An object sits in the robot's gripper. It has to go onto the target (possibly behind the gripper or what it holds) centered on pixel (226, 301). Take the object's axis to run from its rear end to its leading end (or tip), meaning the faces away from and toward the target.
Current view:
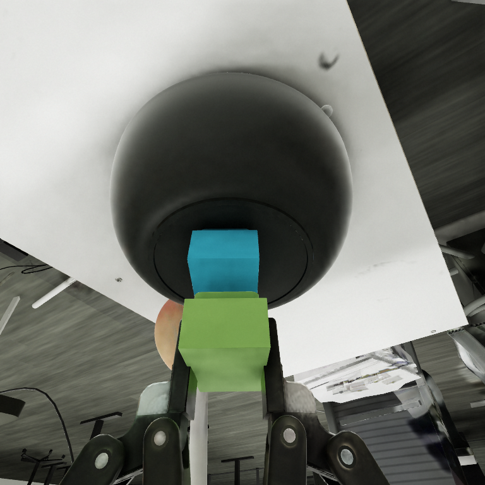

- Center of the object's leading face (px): (229, 321)
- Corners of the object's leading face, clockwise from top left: (193, 291), (259, 290), (254, 343), (207, 344)
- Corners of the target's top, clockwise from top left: (186, 258), (259, 257), (255, 332), (201, 333)
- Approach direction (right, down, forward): [-0.01, -0.68, 0.73]
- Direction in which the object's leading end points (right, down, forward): [-0.01, -0.77, 0.64]
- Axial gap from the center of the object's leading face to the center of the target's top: 12.3 mm
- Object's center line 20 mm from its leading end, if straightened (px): (227, 362)
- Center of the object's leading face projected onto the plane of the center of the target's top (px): (229, 300)
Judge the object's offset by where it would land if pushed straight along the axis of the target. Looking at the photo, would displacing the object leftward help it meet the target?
Yes
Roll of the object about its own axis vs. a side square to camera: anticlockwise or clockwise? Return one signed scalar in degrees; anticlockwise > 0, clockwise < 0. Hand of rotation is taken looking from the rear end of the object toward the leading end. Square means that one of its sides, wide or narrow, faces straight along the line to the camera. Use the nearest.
3
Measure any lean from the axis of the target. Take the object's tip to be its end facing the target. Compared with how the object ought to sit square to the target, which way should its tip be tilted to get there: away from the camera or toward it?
Away from the camera
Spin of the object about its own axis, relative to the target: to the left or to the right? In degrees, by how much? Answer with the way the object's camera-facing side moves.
0°
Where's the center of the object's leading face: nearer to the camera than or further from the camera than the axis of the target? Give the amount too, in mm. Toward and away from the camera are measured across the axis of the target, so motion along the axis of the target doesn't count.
Nearer, 0.6 mm
